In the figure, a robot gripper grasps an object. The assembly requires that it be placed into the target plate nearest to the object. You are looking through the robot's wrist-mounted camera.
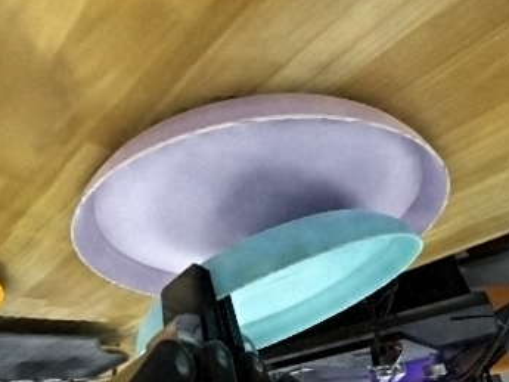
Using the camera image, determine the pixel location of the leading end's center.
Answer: (276, 280)
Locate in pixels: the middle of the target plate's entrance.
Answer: (271, 246)
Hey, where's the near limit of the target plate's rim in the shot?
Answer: (251, 122)
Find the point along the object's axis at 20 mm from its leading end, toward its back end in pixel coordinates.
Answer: (288, 308)
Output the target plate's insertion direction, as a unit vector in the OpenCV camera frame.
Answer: [-0.15, -0.84, 0.51]
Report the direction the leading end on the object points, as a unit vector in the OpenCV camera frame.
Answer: [-0.38, -0.80, 0.46]
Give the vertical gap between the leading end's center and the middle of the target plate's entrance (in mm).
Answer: 25.3 mm
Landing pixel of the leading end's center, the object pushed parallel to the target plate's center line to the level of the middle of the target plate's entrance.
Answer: (271, 246)
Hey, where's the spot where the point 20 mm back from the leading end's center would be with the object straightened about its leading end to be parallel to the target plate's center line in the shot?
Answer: (281, 310)
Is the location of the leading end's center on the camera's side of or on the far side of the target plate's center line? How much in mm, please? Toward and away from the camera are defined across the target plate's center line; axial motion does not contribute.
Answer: Hard to tell from this view: probably between 2.0 mm to the camera's side and 10.0 mm to the far side. A closer look or another angle would help.
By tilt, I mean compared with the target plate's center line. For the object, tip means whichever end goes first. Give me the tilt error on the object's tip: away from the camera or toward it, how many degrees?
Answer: Toward the camera, 2°
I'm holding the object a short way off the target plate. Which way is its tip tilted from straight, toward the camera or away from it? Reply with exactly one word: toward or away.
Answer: toward
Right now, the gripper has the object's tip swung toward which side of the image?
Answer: Left
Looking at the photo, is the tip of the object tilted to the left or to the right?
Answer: To the left.
